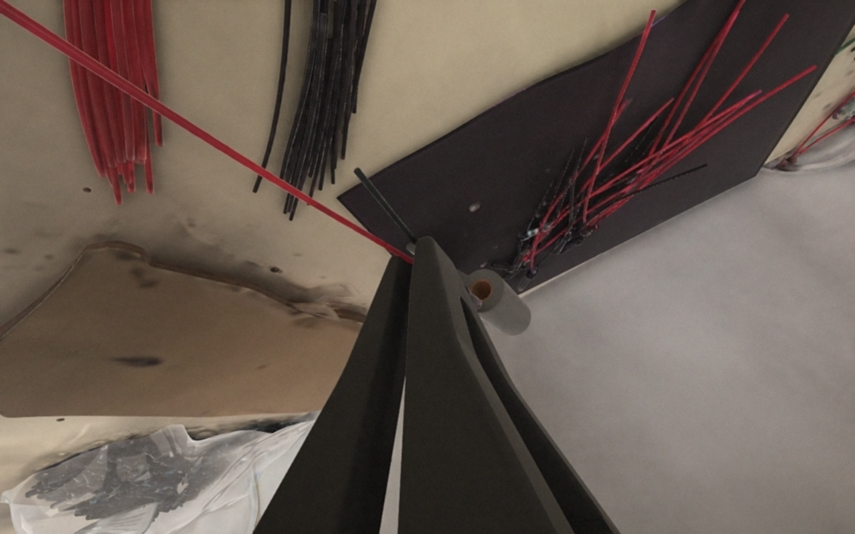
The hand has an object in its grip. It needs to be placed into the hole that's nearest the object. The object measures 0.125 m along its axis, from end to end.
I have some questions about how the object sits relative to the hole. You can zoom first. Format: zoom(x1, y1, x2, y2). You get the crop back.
zoom(430, 260, 550, 380)
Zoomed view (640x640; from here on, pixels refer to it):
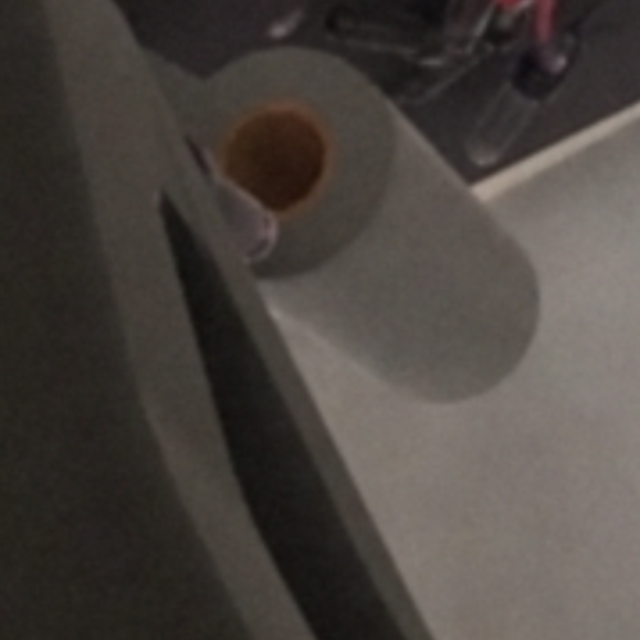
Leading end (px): (252, 236)
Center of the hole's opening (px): (274, 160)
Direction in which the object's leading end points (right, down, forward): [0.49, 0.34, 0.80]
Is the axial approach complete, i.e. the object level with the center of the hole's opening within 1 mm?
No
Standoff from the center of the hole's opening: 11 mm
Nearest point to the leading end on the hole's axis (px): (212, 107)
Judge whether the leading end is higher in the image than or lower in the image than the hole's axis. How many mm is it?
Lower, 9 mm
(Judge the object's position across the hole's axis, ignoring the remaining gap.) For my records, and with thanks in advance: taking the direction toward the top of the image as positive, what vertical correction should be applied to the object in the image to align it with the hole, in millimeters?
+9 mm
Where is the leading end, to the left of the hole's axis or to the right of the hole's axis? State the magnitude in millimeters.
Right, 2 mm
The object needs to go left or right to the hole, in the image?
Left
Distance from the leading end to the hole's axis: 9 mm
